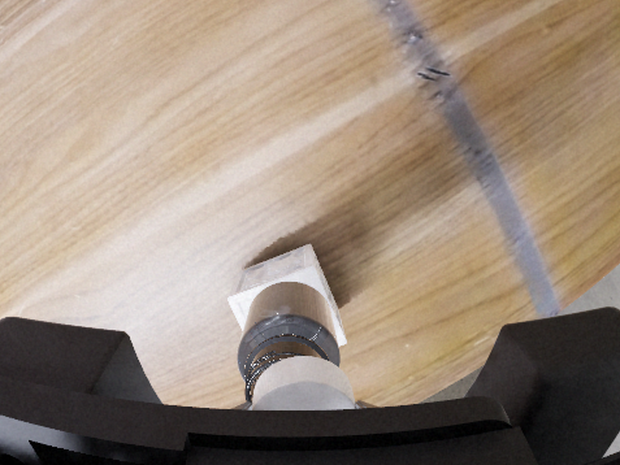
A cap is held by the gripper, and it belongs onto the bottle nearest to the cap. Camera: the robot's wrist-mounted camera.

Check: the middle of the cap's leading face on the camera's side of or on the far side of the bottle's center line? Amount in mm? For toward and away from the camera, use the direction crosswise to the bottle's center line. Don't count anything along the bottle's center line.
Camera's side, 2 mm

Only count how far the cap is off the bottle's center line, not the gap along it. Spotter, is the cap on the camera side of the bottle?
Yes

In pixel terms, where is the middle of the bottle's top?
[287, 396]

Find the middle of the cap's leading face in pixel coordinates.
[303, 397]

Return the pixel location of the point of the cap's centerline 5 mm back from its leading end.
[303, 404]

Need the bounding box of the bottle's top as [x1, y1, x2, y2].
[244, 360, 330, 428]

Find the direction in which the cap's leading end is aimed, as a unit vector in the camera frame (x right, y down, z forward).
[0.01, -0.04, 1.00]

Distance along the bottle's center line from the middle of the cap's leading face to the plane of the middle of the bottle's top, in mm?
4 mm

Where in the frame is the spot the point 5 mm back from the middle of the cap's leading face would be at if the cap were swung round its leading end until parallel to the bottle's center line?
[303, 405]

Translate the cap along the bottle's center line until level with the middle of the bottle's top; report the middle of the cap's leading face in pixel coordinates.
[302, 391]
